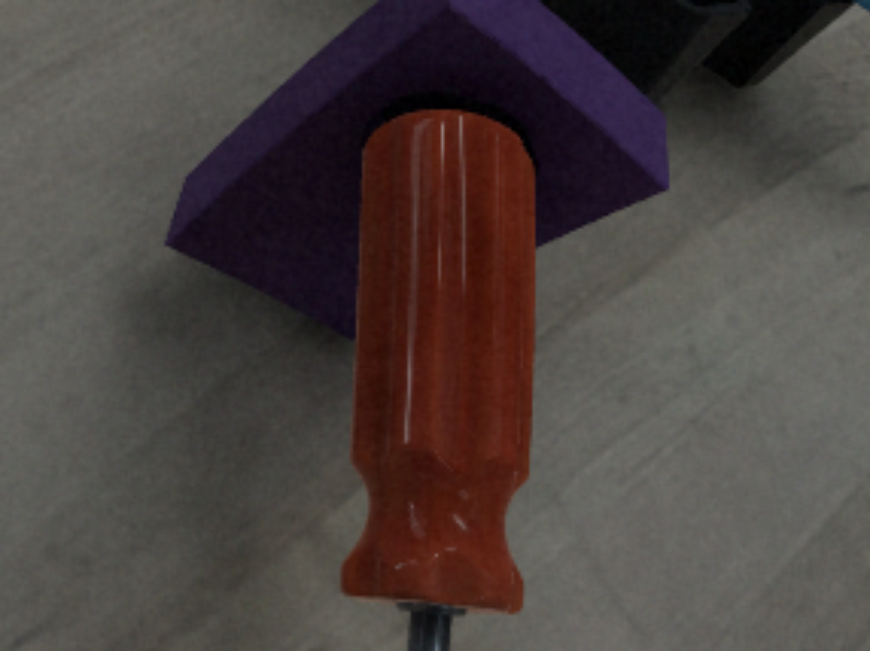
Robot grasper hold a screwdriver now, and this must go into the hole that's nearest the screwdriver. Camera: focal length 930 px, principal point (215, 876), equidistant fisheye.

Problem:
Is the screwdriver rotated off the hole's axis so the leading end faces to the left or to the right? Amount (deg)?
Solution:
6° left
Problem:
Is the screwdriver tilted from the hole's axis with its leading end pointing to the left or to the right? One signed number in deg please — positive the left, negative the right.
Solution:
6
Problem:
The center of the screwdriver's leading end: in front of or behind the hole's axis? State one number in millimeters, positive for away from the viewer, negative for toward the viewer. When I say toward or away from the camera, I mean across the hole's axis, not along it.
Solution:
-7.8
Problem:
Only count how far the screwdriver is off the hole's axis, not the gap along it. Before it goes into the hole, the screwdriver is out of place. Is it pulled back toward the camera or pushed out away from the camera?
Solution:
Pulled back
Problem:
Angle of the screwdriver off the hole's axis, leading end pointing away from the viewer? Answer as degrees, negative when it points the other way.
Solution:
-16
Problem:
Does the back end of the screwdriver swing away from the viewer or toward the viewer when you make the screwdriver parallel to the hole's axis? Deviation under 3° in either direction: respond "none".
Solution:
toward
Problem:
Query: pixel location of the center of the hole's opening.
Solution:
(449, 154)
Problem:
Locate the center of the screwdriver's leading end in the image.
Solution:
(448, 140)
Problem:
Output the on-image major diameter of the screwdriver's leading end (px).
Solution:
150
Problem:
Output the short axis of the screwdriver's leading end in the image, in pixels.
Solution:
69
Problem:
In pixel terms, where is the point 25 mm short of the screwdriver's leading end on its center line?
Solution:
(447, 260)
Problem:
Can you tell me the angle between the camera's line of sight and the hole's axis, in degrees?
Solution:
44
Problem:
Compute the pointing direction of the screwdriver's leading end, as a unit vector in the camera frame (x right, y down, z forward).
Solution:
[0.06, -0.96, -0.26]
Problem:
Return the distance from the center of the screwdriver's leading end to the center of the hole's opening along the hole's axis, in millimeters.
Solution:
4.2
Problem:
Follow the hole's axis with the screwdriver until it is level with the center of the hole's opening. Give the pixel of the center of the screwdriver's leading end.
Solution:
(450, 125)
